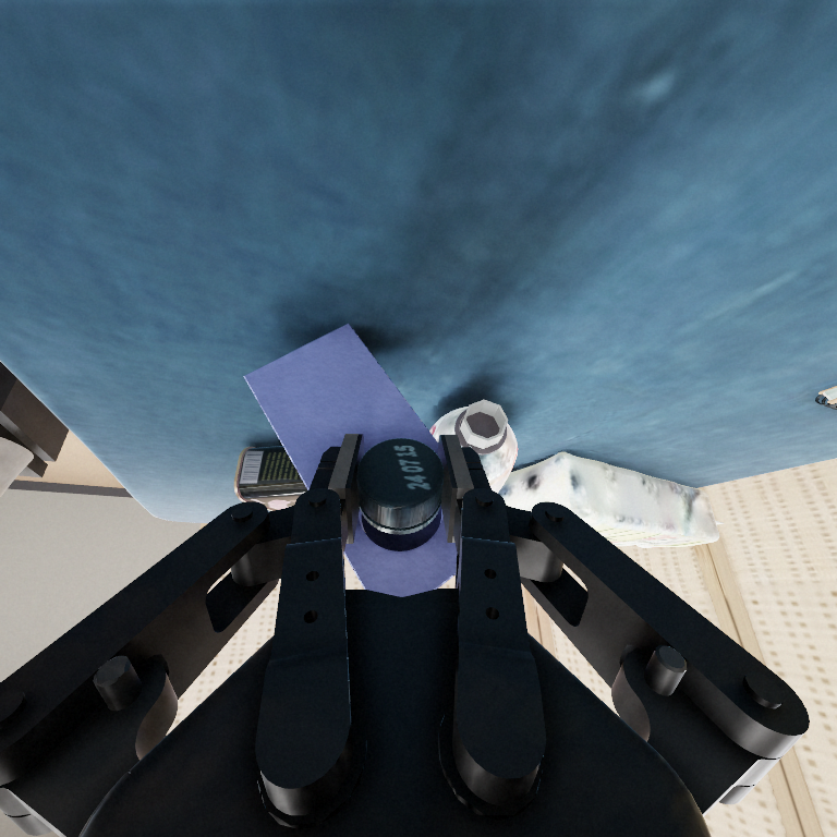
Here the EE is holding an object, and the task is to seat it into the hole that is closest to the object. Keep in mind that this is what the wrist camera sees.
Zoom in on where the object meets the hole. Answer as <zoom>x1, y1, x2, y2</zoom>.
<zoom>320, 420, 490, 590</zoom>
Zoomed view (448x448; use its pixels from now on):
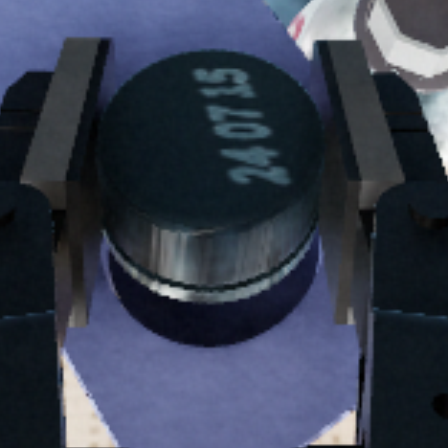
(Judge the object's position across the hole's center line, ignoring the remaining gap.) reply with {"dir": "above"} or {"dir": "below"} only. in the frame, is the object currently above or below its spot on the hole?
{"dir": "above"}
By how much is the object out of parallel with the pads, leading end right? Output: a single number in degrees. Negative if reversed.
-1
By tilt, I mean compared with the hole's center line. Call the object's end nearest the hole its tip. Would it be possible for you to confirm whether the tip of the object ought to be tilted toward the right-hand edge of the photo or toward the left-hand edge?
It ought to be tilted toward the right-hand edge.
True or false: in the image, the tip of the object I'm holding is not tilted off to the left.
False
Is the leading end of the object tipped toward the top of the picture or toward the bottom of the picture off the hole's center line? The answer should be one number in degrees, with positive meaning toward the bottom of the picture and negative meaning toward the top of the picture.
20
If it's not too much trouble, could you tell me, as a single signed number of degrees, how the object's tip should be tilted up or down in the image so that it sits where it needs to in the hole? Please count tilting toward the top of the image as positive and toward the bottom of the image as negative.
+20°
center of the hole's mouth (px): (212, 229)
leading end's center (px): (210, 203)
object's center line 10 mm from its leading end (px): (212, 162)
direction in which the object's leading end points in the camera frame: [-0.06, 0.70, 0.71]
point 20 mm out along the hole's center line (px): (210, 198)
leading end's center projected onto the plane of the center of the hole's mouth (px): (212, 218)
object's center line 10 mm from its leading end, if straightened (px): (209, 186)
